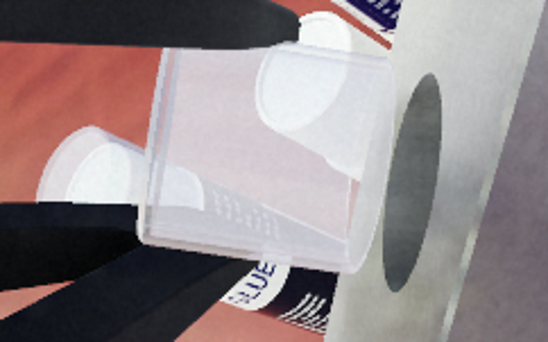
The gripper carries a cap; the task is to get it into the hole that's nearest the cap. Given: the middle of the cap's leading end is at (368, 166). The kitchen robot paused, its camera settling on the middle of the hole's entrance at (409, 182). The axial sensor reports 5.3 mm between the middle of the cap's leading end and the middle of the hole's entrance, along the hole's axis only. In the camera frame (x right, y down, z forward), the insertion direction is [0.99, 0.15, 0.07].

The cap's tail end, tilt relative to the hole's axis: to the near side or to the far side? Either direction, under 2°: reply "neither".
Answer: neither
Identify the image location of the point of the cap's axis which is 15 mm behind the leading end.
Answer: (239, 146)
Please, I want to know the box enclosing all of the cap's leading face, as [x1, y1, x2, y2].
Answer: [345, 57, 395, 274]
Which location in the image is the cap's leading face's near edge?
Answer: (388, 169)
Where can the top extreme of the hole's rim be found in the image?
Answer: (427, 72)
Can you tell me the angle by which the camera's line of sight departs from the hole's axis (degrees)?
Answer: 78
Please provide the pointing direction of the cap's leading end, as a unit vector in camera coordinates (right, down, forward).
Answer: [0.99, 0.15, 0.07]
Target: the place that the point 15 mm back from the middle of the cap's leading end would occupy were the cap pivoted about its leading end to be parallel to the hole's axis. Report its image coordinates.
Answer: (239, 145)
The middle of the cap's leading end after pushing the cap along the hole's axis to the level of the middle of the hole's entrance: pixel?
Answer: (413, 173)
